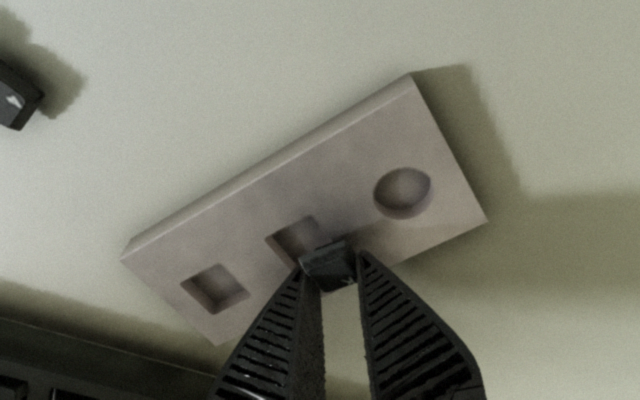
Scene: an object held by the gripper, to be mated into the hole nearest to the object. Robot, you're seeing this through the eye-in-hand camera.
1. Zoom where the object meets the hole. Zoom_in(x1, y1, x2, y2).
zoom_in(230, 140, 480, 390)
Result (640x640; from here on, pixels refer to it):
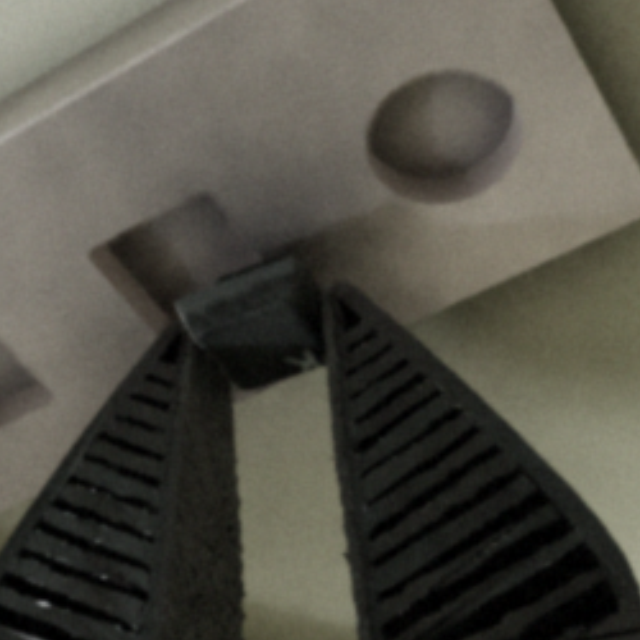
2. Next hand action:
Tilt the object's rear end 8.0° towards the camera, pivoting on its leading end. Roll it 3.8° counterclockwise, as seen from its rear end. Shift the object 11 mm left. Then guide it straight in.
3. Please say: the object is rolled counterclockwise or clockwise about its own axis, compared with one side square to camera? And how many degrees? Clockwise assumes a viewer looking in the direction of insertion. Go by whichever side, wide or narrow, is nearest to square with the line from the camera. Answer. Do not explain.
counterclockwise, 27.3°
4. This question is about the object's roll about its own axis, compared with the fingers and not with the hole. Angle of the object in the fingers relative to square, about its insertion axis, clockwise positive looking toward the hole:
-9.3°
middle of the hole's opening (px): (185, 271)
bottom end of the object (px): (265, 290)
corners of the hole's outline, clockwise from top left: (83, 252), (206, 187), (285, 289), (166, 346)
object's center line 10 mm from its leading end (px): (265, 348)
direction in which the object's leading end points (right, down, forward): [0.01, -0.64, 0.77]
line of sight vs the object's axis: 46.9°
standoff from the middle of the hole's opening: 3 mm
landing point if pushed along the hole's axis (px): (264, 275)
